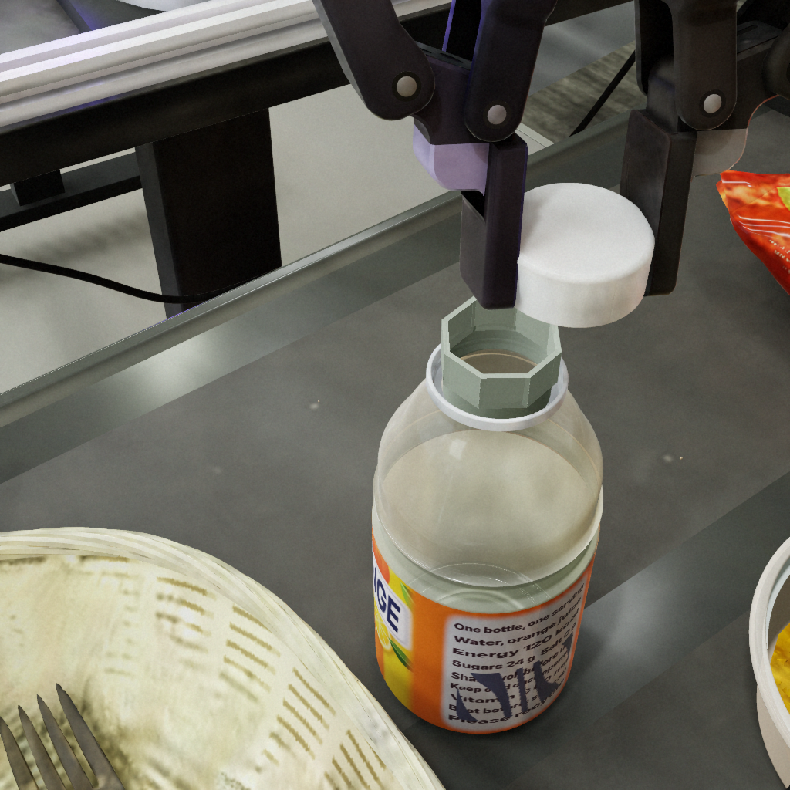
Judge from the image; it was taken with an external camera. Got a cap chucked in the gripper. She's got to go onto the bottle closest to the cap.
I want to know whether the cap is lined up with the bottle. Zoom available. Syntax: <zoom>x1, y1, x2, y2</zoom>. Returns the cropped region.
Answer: <zoom>340, 80, 750, 490</zoom>
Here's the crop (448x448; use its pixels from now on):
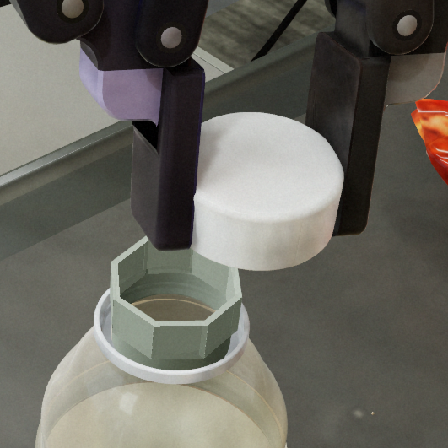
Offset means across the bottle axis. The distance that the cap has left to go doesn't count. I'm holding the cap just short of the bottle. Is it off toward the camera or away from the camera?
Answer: It's off away from the camera.
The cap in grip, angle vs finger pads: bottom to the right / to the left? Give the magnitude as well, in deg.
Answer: Right, 3°
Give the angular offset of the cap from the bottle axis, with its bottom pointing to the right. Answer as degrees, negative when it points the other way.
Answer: 0
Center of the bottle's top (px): [176, 278]
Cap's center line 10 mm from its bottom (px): [257, 176]
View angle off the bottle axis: 46°
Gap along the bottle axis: 12 mm
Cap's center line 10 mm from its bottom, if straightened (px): [256, 176]
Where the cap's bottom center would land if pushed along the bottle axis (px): [243, 257]
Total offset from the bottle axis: 16 mm
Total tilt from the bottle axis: 1°
